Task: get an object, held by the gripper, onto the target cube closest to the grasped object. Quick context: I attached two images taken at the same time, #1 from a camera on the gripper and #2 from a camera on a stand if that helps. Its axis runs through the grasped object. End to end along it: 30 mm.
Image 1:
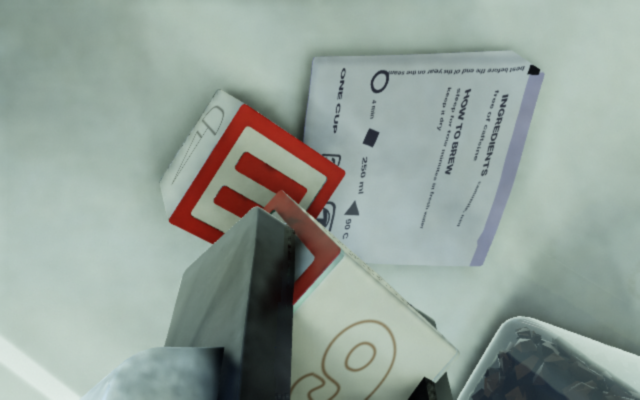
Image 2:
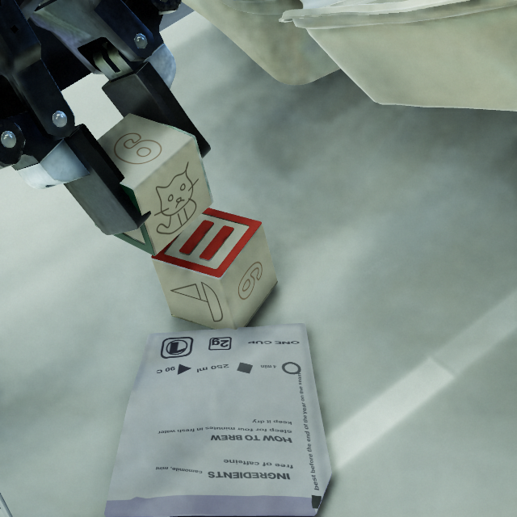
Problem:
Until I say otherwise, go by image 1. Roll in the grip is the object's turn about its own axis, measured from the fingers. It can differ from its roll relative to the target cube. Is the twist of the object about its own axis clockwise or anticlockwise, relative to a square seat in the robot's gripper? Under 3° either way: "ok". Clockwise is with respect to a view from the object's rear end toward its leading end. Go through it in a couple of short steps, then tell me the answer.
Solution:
Across its leading end, its midline runs from (233, 344) to (332, 233)
Square in the fingers, that would run from (240, 348) to (326, 229)
So it's rolled about 7° clockwise
Answer: clockwise
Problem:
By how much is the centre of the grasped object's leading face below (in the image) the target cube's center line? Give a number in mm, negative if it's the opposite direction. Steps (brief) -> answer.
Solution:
Leading end at (283, 289), target cube at (262, 196)
Gap along the axis ≈ 15.9 mm
Pushed straight on, it lands at (263, 256)
Its miss has a component of 60.4 px toward the bottom of the picture
Scale that way ≈ 4.14 px/mm
Offset = 60.4 / 4.14 = 14.6 mm
Answer: +14.6
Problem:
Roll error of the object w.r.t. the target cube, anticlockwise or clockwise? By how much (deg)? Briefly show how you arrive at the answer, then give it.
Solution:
Across its leading end, its midline runs from (233, 344) to (332, 233)
Matched to the target cube, that would run from (243, 349) to (323, 227)
So it's rolled about 10° clockwise
Answer: clockwise, 10°
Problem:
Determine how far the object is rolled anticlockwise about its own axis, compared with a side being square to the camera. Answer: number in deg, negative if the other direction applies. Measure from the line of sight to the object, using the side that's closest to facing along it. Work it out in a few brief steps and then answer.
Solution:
Across its leading end, its midline runs from (233, 344) to (332, 233)
Square to the camera, that would run from (218, 330) to (344, 249)
So it's rolled about 18° anticlockwise
Answer: +18
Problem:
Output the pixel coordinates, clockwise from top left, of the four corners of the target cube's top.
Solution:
(243, 101), (348, 172), (278, 278), (166, 223)
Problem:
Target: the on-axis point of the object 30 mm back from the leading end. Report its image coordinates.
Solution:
(340, 382)
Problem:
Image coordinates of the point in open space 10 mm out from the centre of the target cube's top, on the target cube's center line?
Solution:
(274, 211)
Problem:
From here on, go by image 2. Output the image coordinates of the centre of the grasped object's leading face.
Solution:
(154, 214)
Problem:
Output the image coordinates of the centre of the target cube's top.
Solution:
(206, 239)
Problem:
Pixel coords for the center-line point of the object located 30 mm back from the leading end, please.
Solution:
(132, 148)
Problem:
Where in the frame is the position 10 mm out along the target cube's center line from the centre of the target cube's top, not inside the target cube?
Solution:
(199, 218)
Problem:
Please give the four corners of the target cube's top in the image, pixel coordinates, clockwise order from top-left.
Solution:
(193, 202), (263, 221), (220, 278), (149, 257)
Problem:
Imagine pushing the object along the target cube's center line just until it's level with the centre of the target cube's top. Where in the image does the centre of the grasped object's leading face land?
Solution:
(165, 247)
